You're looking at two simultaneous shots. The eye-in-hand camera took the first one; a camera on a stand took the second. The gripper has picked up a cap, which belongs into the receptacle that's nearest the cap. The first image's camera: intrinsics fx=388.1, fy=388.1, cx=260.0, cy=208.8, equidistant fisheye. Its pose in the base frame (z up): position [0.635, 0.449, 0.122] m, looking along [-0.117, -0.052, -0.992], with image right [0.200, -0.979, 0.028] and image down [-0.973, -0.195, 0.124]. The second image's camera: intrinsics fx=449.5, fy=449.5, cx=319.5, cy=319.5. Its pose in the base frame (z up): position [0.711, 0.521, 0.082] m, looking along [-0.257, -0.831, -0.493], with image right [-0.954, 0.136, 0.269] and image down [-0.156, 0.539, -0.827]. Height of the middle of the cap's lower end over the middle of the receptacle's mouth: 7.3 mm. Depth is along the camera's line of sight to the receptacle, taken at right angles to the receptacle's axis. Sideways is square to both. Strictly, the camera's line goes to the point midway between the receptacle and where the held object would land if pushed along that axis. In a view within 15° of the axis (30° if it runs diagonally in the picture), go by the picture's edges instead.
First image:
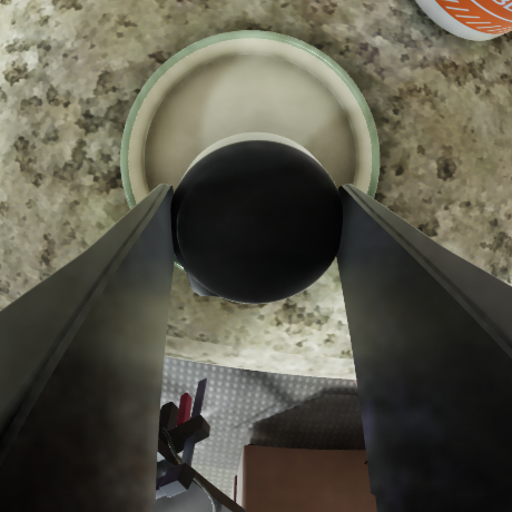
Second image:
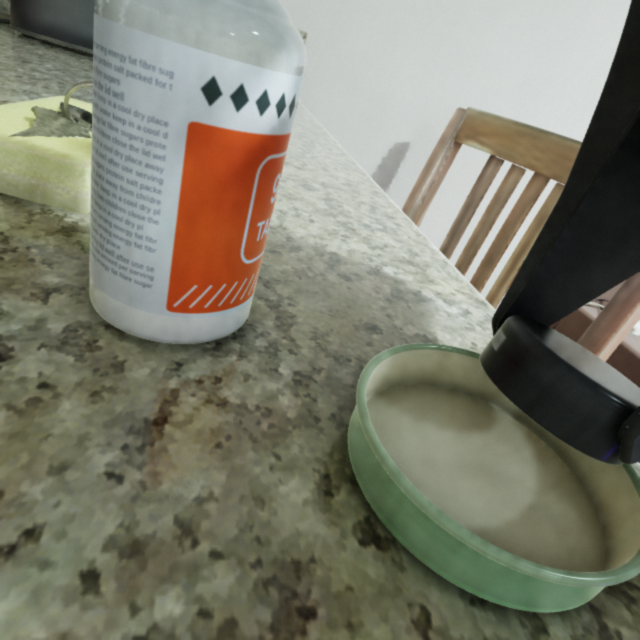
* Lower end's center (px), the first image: [255, 209]
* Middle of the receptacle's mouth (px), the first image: [250, 159]
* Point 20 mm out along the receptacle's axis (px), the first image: [250, 159]
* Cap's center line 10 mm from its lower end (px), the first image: [256, 225]
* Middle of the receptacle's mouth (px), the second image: [499, 430]
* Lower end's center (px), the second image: [547, 403]
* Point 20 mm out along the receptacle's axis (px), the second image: [541, 368]
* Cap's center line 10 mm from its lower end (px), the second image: [574, 373]
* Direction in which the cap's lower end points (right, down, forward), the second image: [-0.47, 0.80, 0.37]
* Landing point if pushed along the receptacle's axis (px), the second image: [533, 424]
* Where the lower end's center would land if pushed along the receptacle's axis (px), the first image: [255, 206]
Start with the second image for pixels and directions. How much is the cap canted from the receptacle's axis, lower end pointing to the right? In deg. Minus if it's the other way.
-5.9
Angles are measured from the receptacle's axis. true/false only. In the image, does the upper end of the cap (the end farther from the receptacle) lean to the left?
false
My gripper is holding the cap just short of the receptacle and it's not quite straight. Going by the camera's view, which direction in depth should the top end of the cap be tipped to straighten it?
Toward the camera
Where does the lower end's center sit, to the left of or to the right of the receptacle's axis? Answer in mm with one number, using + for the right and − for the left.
+5.4
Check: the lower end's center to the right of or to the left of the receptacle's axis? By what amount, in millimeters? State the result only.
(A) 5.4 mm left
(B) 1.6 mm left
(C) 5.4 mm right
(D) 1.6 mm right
C
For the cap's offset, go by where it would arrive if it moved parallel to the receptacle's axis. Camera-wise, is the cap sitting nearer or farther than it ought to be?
farther
